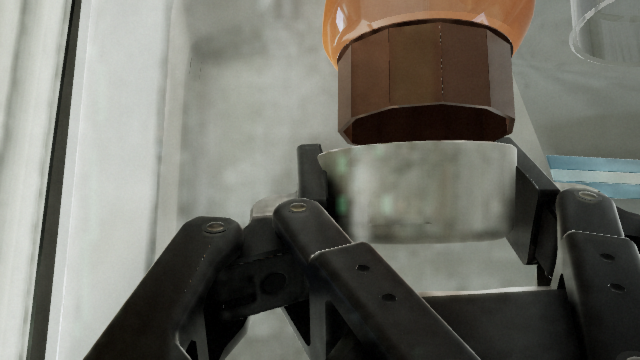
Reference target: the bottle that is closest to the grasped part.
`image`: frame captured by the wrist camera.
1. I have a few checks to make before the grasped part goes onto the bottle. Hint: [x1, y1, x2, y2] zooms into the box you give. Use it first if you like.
[280, 0, 630, 350]
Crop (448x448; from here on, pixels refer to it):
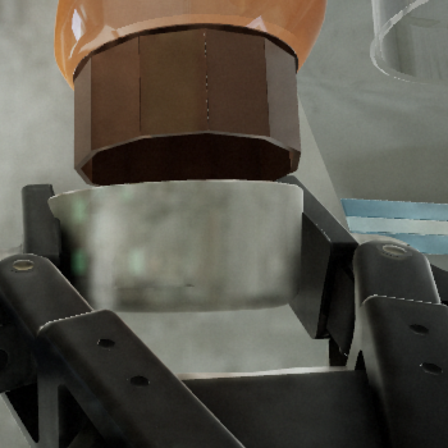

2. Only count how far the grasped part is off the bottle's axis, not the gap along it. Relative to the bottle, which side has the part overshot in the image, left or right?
Left

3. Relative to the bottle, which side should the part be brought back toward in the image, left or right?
Right

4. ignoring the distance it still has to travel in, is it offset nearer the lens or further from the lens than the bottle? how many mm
further from the lens, 2.6 mm

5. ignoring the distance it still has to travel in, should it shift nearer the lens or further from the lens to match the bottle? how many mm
nearer the lens, 2.6 mm

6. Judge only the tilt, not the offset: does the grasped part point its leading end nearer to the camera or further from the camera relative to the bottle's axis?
nearer
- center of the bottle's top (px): (184, 170)
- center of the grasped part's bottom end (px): (171, 196)
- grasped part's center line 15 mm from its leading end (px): (173, 265)
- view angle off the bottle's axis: 74°
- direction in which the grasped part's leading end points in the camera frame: [-0.02, -1.00, 0.06]
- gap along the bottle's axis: 5.1 mm
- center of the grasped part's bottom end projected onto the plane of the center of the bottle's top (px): (170, 174)
